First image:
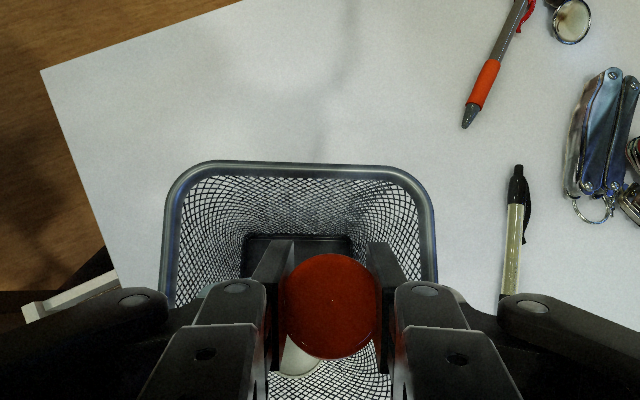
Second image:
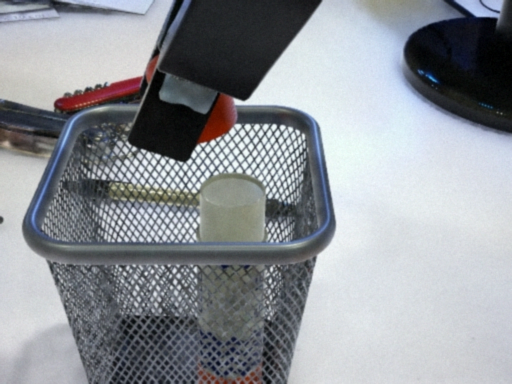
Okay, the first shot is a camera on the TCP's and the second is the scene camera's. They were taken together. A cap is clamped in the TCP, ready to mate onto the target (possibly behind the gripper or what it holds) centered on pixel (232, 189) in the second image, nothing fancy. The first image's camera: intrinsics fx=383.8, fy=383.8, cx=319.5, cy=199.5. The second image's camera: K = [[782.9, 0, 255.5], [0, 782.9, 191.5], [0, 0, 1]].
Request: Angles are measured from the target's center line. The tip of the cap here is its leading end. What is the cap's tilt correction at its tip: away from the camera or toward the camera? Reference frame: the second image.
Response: The tip needs 5° toward the camera.

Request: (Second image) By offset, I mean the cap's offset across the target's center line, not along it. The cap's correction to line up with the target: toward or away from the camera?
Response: Toward

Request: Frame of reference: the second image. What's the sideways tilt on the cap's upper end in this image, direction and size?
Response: Left, 12°

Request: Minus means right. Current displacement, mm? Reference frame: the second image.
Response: 11.6 mm

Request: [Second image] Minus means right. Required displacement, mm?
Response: -11.6 mm

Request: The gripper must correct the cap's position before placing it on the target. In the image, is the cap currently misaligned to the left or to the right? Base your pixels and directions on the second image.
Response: To the left
